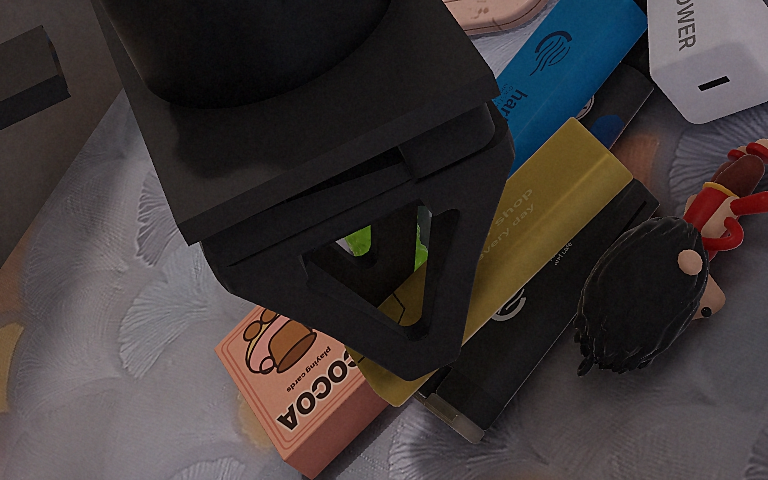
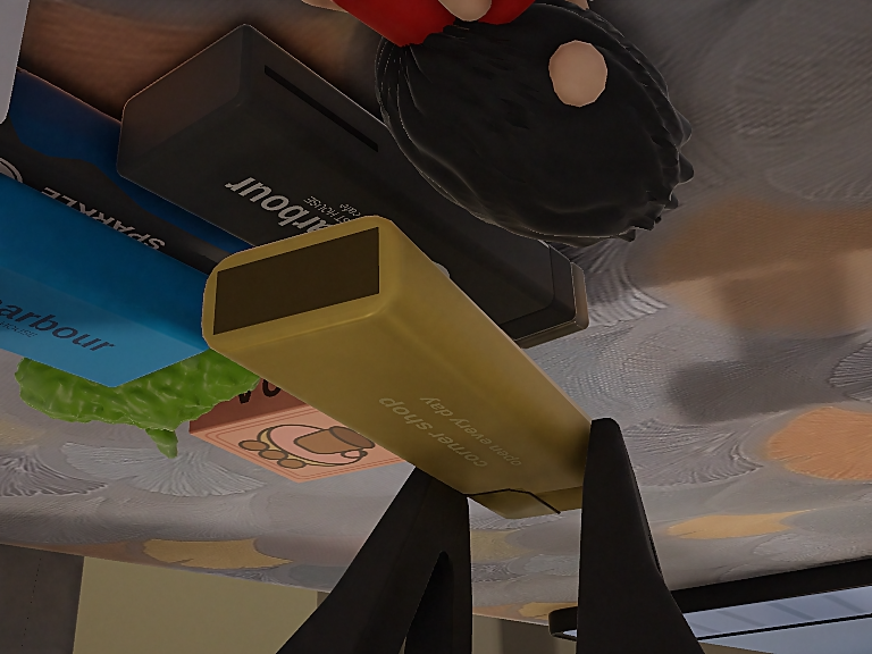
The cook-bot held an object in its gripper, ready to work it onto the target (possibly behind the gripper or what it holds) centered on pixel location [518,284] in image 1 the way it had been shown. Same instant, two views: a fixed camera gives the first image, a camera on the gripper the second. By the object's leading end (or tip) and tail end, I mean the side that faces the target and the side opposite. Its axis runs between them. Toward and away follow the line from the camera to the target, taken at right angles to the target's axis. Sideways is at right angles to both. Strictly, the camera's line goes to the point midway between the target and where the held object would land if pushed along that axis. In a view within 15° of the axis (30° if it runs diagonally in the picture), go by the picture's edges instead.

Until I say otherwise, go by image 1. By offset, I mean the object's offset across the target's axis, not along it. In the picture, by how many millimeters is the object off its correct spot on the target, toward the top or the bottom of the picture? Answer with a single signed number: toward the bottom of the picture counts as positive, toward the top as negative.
+1.5 mm
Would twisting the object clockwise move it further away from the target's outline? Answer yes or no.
Yes
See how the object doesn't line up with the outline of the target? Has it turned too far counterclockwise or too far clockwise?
clockwise
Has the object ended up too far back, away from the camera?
No
